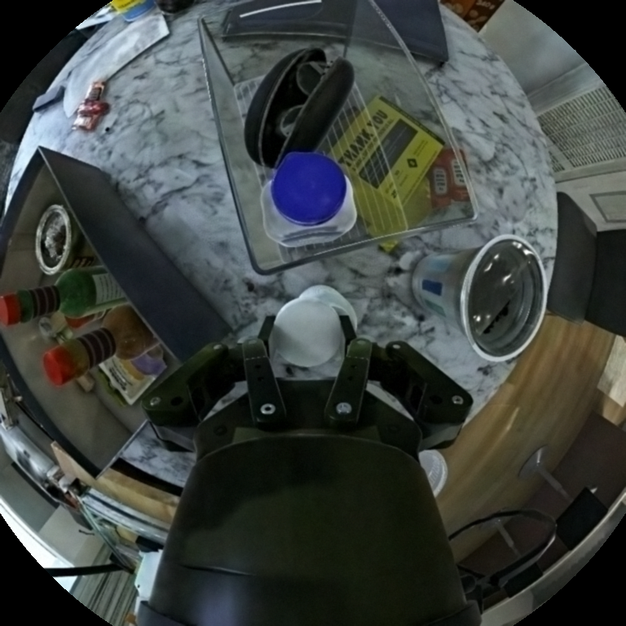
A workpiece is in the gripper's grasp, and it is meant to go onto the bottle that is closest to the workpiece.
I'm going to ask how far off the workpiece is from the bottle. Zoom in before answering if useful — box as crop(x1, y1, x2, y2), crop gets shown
crop(210, 210, 390, 390)
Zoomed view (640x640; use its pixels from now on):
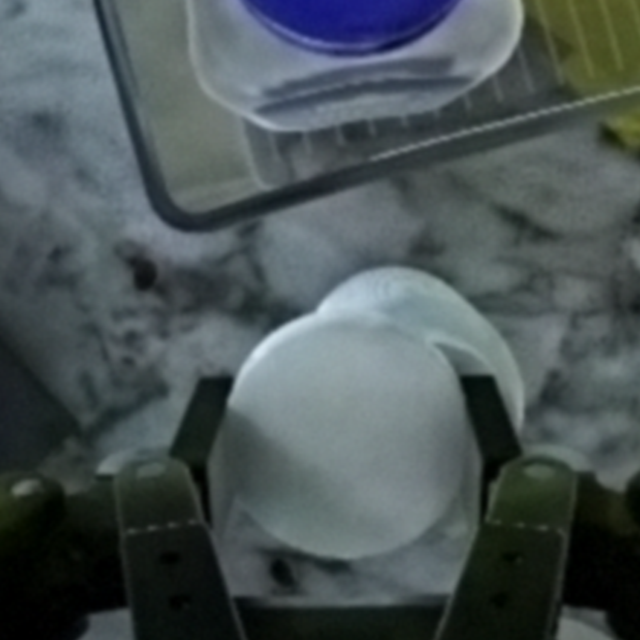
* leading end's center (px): [346, 426]
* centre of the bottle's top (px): [421, 439]
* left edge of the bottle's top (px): [323, 458]
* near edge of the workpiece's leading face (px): [322, 310]
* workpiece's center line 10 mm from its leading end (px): [347, 443]
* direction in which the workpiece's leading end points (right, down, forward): [-0.03, -0.26, 0.97]
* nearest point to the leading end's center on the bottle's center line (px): [425, 450]
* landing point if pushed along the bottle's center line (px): [346, 416]

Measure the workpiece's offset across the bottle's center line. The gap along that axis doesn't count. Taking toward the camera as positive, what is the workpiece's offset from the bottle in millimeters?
8 mm

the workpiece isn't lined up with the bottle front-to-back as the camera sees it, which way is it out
forward, toward the camera

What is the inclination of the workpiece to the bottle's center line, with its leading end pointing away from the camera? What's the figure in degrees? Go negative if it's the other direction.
-3.0
